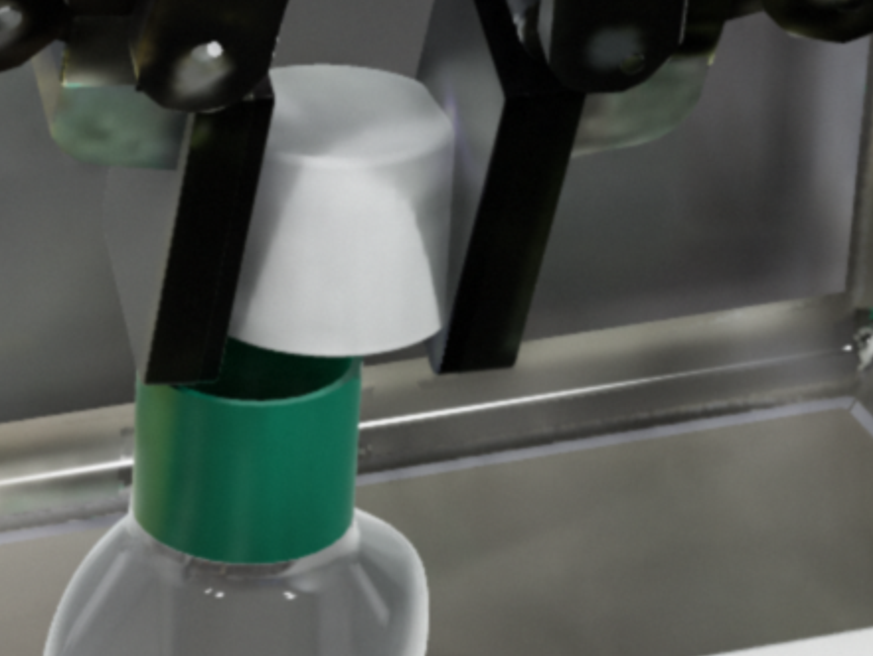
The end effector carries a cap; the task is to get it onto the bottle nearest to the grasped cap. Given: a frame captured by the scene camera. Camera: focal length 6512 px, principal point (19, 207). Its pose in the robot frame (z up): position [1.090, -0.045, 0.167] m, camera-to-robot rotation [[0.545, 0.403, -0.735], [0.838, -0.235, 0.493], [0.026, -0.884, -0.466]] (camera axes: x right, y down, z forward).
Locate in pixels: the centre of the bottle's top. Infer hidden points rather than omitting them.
(250, 350)
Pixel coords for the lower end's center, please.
(324, 303)
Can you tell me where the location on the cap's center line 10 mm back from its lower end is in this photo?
(328, 200)
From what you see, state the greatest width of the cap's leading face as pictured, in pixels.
256
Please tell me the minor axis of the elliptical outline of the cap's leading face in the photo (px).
105
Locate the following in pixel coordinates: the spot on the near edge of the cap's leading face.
(321, 357)
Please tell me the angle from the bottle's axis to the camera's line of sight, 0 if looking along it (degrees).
61
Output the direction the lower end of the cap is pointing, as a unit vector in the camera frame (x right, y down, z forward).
[-0.02, 0.92, 0.40]
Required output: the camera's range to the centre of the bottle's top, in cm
58.2 cm
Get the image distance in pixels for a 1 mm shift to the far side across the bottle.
5.4
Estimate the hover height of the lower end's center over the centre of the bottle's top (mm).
4.4
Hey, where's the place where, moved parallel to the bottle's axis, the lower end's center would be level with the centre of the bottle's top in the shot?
(321, 346)
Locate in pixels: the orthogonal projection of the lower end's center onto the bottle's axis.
(252, 307)
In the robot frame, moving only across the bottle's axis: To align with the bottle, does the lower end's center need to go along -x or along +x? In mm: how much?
2.7 mm -x
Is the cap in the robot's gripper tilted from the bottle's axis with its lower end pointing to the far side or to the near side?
Near side
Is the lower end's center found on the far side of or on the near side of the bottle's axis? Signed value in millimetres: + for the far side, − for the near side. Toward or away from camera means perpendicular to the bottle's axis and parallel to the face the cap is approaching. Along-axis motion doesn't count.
1.3
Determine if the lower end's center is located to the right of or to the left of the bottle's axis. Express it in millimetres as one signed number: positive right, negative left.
6.4
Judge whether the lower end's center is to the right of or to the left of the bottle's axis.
Right
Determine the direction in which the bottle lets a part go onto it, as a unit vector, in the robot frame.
[0.00, 0.00, -1.00]
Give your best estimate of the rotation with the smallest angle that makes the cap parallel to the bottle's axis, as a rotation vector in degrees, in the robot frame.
[2, 4, 0]
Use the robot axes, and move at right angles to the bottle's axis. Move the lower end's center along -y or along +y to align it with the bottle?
-y
